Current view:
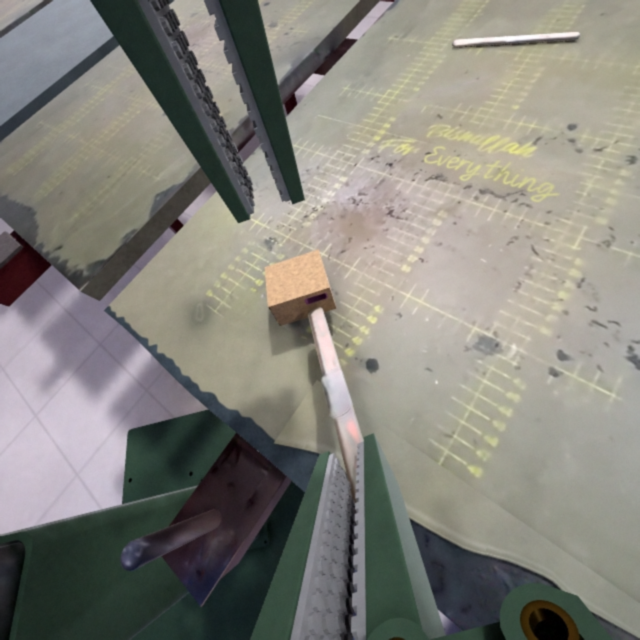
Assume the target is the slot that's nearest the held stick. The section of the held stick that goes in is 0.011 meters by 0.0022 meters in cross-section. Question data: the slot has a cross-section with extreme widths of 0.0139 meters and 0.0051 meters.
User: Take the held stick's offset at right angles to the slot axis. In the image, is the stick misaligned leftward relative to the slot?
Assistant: Yes
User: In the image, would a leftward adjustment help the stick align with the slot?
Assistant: No
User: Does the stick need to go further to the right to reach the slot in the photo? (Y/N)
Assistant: Y
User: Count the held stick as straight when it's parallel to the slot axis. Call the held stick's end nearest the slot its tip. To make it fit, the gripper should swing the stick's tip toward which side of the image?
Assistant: Right
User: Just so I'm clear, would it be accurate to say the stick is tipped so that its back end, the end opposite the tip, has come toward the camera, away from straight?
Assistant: Yes
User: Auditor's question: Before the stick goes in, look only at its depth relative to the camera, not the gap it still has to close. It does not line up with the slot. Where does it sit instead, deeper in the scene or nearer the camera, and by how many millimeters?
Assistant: Deeper in the scene, 5 mm
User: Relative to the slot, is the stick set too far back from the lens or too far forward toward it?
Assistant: Too far back from the lens, 5 mm.
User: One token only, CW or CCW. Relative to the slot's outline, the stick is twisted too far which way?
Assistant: CCW
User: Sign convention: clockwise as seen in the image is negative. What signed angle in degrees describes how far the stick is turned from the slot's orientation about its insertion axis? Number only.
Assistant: 14
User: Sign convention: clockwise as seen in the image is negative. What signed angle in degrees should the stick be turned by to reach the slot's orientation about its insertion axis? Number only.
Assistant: -14
